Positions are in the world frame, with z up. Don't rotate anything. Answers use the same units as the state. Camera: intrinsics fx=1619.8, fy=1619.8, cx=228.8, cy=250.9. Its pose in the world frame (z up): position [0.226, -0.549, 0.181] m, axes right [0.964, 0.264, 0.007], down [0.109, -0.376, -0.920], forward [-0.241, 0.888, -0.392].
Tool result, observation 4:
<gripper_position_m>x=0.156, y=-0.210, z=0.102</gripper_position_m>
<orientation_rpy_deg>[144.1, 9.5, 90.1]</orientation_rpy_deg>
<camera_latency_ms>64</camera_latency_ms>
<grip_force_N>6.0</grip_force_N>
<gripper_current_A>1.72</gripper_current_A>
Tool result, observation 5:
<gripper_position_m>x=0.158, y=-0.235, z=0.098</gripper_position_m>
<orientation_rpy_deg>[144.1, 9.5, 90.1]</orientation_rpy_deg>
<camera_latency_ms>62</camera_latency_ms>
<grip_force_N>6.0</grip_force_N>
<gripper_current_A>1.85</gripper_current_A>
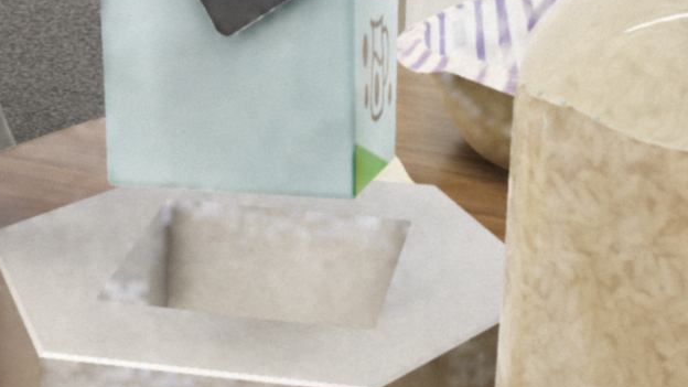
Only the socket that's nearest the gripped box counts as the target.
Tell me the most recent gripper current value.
1.85 A
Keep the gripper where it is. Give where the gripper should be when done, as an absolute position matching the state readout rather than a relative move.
x=0.158, y=-0.235, z=0.098
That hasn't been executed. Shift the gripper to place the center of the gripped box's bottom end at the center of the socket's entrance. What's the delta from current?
x=0.002, y=-0.004, z=-0.017
